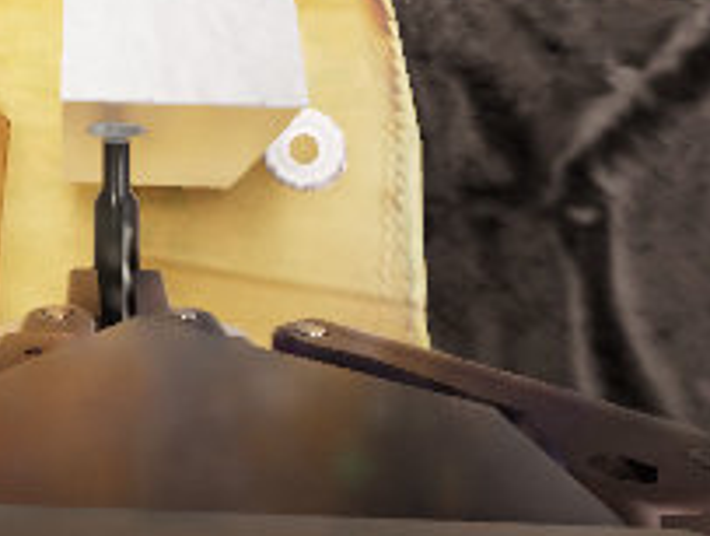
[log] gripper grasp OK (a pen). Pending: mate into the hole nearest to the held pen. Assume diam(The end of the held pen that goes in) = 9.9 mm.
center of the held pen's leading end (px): [116, 140]
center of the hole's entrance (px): [116, 130]
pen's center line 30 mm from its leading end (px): [116, 283]
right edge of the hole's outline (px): [141, 130]
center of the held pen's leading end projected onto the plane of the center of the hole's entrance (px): [116, 130]
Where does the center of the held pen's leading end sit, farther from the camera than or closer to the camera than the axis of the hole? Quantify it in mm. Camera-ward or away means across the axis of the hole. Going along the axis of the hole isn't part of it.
Unclear from this view: probably between 2.0 mm closer and 11.0 mm farther. A closer look or another angle would help.
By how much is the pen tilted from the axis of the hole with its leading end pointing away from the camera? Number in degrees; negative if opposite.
-26.3
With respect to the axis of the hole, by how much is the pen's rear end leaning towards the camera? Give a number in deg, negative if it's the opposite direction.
-26.3
